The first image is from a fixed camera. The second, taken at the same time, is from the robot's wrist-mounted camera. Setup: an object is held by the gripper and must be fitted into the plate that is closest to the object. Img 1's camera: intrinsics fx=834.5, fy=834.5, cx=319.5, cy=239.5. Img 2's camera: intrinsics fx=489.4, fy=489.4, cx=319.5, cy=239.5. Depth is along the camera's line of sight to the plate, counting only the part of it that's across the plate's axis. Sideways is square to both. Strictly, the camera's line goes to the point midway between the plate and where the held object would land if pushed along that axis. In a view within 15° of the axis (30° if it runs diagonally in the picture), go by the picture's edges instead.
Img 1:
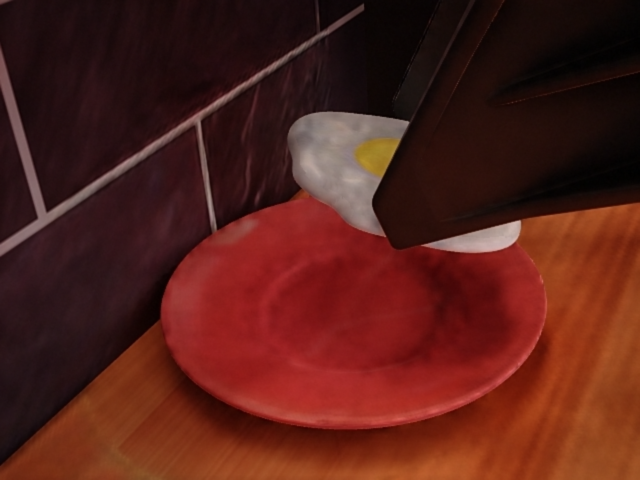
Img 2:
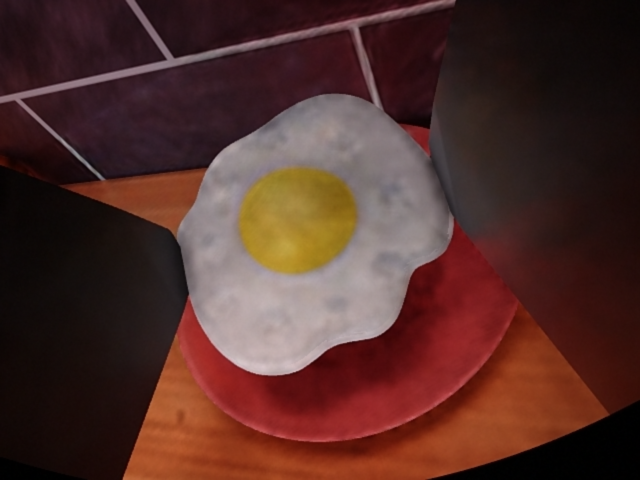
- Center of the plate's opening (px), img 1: (353, 284)
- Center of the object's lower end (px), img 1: (397, 186)
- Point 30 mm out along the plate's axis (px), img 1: (348, 179)
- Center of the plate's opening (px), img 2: (337, 254)
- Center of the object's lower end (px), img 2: (306, 228)
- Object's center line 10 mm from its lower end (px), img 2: (294, 210)
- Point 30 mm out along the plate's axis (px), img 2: (296, 184)
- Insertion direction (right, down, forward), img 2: [0.33, 0.53, 0.78]
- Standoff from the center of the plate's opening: 28 mm
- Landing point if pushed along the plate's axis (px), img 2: (345, 289)
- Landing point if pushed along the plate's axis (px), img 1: (399, 286)
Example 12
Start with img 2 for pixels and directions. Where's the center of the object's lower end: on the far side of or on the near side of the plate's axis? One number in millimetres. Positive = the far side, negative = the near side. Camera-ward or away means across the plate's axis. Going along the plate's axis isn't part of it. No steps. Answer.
-11
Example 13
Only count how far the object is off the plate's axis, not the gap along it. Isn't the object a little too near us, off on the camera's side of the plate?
Yes
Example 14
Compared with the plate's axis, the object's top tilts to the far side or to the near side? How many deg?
Near side, 17°
